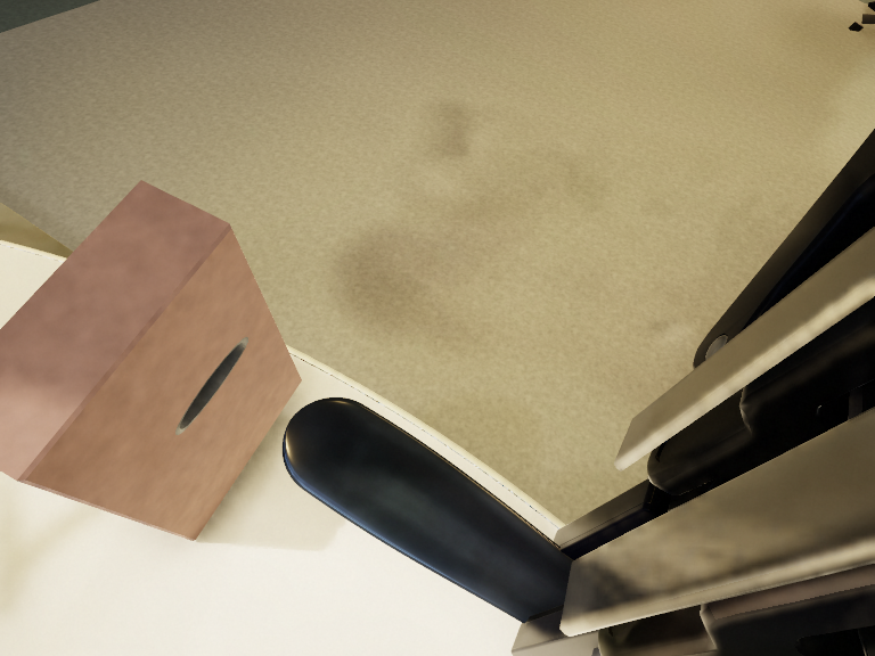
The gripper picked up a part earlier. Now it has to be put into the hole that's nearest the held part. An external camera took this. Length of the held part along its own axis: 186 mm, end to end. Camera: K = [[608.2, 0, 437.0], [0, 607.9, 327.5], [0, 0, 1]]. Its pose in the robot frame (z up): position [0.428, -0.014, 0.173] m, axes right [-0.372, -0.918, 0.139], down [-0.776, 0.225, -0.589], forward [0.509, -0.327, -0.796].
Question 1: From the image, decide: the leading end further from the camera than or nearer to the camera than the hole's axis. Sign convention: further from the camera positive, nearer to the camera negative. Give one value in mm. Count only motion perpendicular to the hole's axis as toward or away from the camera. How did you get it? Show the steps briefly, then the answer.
Leading end at [291, 419], hole at [213, 384]
Gap along the axis ≈ 22.6 mm
Pushed straight in, it lands at [196, 367]
Its miss has a component of 22.8 px nearer to the camera
Scale that way ≈ 2.17 px/mm
Offset = 22.8 / 2.17 = 10.5 mm
Answer: -10.5
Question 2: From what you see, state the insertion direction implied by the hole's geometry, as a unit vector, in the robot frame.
[0.75, 0.66, 0.00]
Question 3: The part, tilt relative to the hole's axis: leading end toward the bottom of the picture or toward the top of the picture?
Up
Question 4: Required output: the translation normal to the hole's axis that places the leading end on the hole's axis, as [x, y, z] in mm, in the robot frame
[1.8, -2.0, -10.2]
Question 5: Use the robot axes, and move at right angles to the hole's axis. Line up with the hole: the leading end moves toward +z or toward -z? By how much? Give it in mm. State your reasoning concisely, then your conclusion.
Move toward the bottom of the picture ≈ 1.3 mm, along [-0.61, 0.70, -0.37]
Move further from the camera ≈ 10.5 mm, along [0.25, -0.28, -0.93]
z: 1.3 × -0.37 + 10.5 × -0.93 = -10.2 mm
Answer: -z, 10.2 mm
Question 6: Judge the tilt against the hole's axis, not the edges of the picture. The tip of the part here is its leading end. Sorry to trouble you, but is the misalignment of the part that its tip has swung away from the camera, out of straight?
No
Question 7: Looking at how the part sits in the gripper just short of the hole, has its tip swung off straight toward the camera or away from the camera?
Its tip has swung 9° toward the camera.
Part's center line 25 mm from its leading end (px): [399, 488]
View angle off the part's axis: 81°
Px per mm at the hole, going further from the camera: 2.0
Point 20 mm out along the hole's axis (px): [290, 426]
